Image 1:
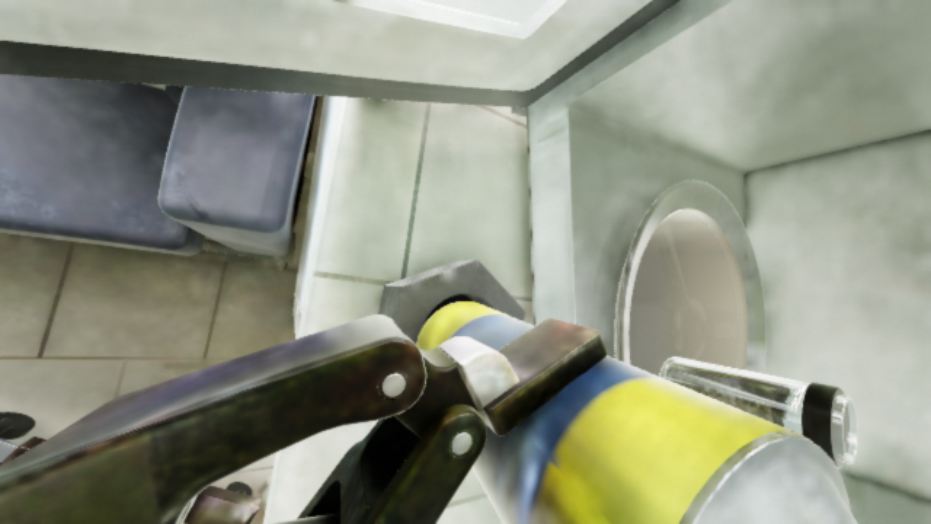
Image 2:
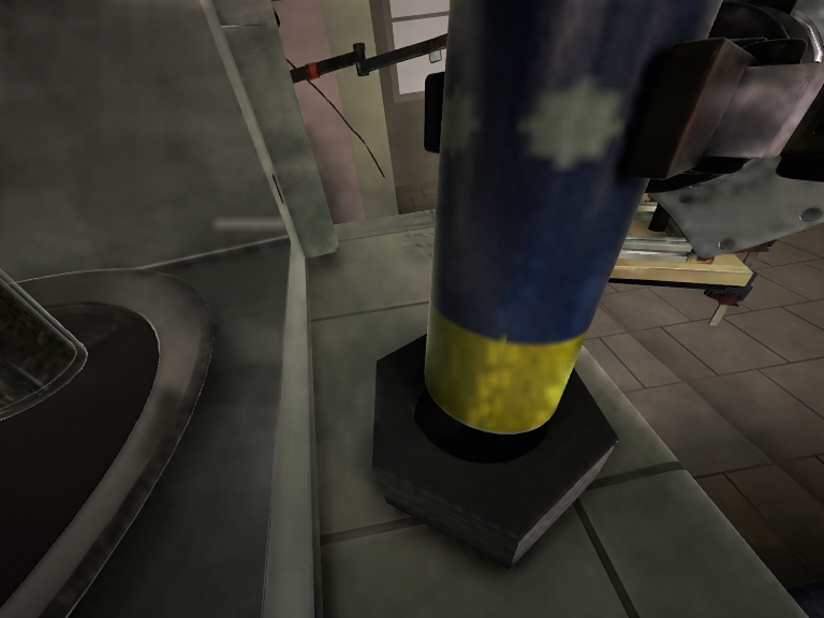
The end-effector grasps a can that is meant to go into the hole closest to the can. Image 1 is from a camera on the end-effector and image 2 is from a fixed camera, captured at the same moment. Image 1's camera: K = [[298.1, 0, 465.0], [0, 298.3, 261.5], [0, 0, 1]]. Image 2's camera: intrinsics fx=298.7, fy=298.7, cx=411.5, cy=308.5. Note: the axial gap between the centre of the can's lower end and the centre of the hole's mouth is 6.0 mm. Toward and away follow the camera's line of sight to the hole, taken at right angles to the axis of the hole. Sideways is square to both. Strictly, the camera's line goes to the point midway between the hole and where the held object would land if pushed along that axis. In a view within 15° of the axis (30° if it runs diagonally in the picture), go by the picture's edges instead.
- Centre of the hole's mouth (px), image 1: (464, 343)
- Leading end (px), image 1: (461, 348)
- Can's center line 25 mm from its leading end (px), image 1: (478, 362)
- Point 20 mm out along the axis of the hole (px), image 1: (481, 349)
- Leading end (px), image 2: (488, 379)
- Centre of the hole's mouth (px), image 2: (477, 392)
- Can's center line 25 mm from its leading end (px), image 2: (498, 333)
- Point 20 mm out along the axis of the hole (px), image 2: (479, 363)
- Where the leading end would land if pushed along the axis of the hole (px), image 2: (487, 387)
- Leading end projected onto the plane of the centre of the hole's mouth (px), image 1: (456, 346)
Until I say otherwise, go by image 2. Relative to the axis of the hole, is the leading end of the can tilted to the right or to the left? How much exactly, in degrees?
6° left
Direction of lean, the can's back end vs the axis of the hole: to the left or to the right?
Right
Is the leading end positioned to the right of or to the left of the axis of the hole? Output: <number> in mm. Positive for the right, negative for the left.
4.1
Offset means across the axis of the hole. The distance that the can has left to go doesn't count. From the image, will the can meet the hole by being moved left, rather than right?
Yes
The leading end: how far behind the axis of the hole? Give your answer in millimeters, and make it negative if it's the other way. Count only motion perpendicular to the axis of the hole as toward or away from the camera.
3.5
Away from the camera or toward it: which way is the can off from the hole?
away
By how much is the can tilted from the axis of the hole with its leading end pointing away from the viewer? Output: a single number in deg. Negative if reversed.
-9
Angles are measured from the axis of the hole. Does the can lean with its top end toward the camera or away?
away
